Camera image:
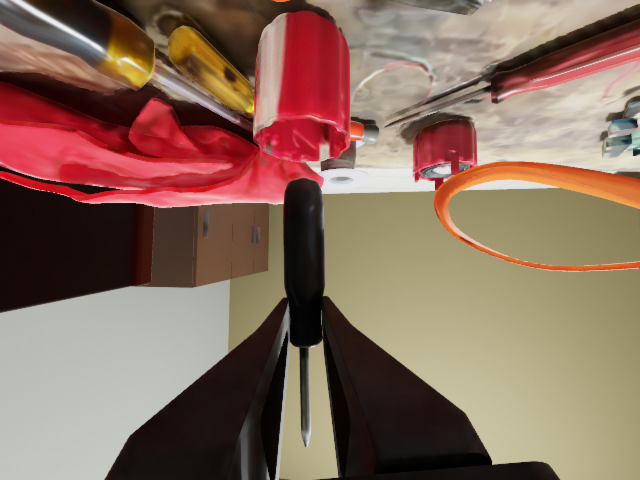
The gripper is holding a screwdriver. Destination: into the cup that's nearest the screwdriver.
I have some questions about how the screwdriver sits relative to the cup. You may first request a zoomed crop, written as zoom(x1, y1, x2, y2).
zoom(160, 90, 450, 380)
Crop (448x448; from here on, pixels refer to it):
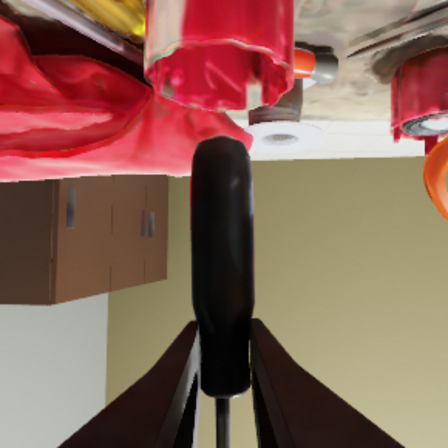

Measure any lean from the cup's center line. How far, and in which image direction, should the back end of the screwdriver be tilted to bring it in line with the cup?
1.7° to the left

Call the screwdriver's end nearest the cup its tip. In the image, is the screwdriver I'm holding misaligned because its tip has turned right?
No

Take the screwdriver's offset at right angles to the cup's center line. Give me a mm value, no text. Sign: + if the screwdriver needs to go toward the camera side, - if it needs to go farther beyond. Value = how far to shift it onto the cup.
-2

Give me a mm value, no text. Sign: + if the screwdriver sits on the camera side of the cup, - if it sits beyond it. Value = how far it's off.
2
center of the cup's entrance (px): (220,83)
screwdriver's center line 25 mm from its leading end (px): (222,214)
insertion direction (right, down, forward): [0.00, -1.00, 0.06]
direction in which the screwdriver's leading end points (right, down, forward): [-0.03, -1.00, 0.07]
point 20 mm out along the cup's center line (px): (220,140)
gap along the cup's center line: 20 mm
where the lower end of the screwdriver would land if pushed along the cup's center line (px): (221,80)
